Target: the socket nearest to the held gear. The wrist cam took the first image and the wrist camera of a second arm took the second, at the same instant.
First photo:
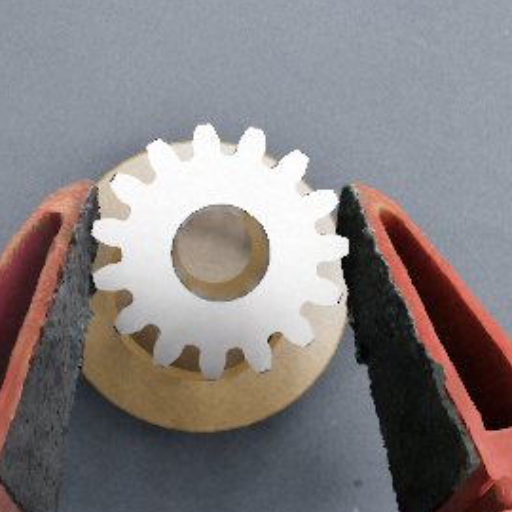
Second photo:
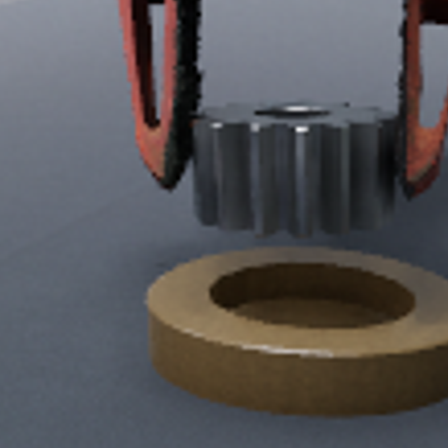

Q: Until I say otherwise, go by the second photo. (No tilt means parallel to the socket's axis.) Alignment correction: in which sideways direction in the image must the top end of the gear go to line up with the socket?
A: Right
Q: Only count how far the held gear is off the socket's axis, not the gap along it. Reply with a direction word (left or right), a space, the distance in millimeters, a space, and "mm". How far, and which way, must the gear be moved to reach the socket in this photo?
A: right 4.2 mm
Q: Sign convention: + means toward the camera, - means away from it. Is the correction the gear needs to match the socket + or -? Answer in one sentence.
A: The correction is -.
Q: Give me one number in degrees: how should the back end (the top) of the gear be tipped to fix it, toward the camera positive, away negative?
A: +3°
